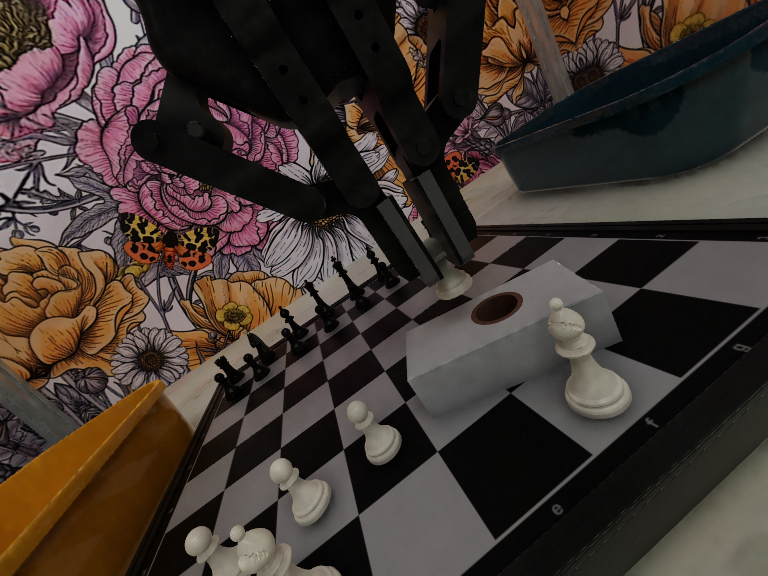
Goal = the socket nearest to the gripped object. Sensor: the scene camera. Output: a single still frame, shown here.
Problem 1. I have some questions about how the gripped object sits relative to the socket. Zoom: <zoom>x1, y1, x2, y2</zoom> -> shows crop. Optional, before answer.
<zoom>400, 210, 550, 360</zoom>
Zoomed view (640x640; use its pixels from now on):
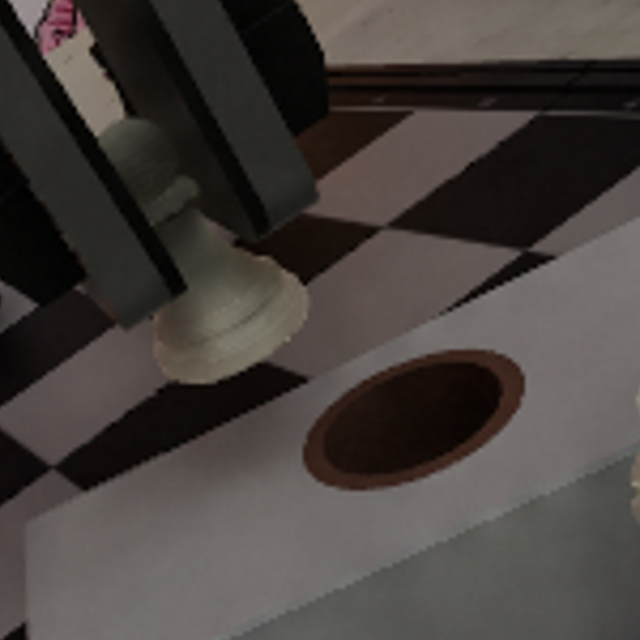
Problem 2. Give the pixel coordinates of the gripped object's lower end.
[238, 338]
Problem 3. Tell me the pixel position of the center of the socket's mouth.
[409, 416]
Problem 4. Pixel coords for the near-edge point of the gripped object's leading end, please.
[252, 371]
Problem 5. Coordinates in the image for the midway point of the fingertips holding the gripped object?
[156, 186]
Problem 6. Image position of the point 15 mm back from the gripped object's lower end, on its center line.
[167, 217]
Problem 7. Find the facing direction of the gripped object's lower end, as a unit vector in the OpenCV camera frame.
[0.53, 0.79, 0.30]
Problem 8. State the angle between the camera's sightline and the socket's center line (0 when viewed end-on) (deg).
60°
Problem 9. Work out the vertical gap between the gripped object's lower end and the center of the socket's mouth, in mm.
13.6 mm
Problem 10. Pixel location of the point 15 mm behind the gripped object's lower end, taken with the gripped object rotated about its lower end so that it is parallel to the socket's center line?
[169, 215]
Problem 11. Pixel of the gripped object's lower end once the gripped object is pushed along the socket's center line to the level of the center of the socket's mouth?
[296, 443]
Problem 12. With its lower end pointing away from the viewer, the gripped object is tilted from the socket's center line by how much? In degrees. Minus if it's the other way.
1
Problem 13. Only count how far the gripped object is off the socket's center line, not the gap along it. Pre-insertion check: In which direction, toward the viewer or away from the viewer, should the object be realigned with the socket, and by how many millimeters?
Toward the viewer, 5.0 mm
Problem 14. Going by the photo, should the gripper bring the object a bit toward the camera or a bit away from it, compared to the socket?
A bit toward the camera, 5.0 mm.
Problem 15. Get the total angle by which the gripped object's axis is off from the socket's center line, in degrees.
1°
